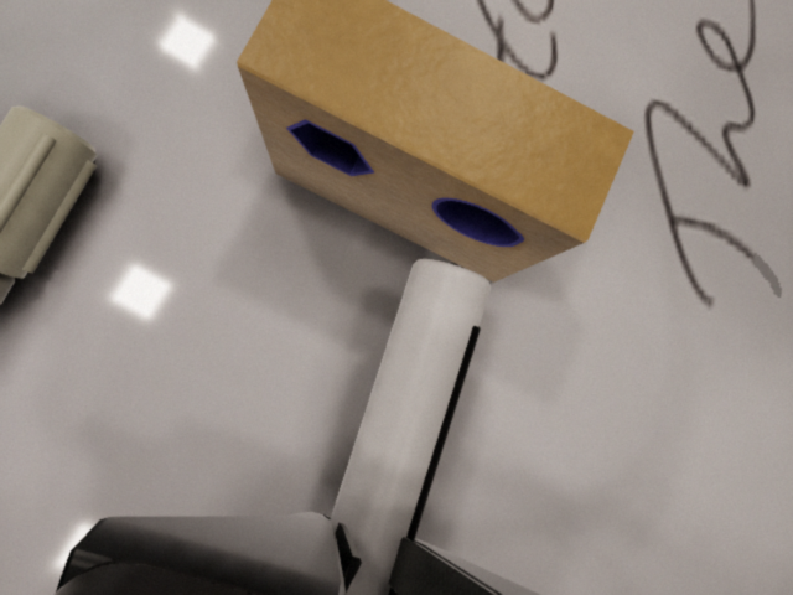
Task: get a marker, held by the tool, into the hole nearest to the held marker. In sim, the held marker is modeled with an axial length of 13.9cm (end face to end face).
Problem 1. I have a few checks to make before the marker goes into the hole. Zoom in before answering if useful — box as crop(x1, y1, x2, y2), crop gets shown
crop(220, 100, 620, 500)
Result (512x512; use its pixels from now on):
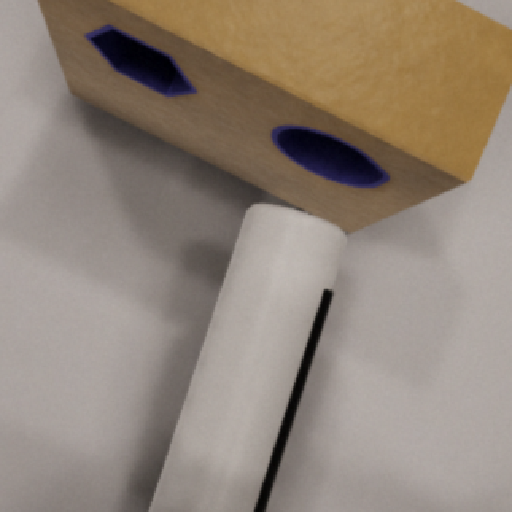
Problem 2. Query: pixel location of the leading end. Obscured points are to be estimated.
(299, 217)
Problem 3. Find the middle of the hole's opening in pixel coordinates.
(329, 158)
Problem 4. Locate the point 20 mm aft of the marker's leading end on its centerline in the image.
(261, 333)
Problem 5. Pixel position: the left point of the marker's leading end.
(250, 201)
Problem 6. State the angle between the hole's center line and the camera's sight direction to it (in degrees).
70.2
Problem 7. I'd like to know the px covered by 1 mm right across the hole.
5.9
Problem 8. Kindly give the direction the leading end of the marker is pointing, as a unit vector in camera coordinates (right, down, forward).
[0.31, -0.95, 0.05]
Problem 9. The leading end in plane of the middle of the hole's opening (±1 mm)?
No
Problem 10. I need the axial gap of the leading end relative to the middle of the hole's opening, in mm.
11.9
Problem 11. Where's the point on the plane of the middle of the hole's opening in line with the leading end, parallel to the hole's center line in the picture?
(328, 154)
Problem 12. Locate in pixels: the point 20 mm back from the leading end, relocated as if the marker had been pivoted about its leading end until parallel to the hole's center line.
(247, 327)
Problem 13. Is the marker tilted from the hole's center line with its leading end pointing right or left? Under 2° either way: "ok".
Left
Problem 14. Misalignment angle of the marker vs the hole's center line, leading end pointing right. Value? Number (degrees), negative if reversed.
-7.1
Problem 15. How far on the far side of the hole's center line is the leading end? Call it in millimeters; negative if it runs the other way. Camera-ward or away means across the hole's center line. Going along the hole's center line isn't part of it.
-2.0
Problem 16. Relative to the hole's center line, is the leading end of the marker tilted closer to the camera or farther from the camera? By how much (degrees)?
5.8° closer
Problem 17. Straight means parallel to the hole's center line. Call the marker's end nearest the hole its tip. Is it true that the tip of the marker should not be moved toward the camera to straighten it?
Yes
